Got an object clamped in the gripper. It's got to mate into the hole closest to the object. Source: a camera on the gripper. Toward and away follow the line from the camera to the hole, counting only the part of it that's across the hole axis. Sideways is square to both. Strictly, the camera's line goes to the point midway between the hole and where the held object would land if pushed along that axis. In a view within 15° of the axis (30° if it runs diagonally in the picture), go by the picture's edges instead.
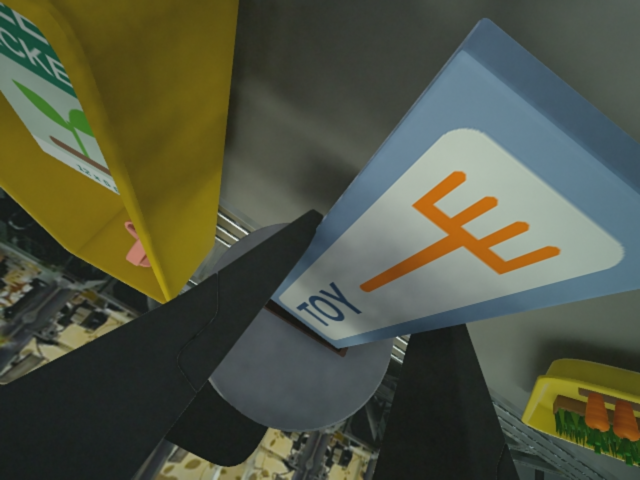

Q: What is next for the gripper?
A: Roll the object 5° counterclockwise, as seen from its tail end. Then slide it straight in.
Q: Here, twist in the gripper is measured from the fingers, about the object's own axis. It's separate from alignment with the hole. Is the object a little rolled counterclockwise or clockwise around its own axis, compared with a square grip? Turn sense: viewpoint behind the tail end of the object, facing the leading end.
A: Clockwise
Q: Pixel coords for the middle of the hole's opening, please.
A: [306, 313]
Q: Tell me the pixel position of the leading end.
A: [308, 311]
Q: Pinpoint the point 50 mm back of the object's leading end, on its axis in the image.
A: [355, 282]
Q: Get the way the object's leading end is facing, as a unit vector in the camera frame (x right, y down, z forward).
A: [-0.34, 0.38, 0.86]
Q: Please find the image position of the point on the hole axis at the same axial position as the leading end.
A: [308, 311]
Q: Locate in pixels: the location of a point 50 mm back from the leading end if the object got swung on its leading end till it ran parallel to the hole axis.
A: [355, 281]
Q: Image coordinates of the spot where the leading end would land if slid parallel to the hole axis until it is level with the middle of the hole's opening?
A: [305, 312]
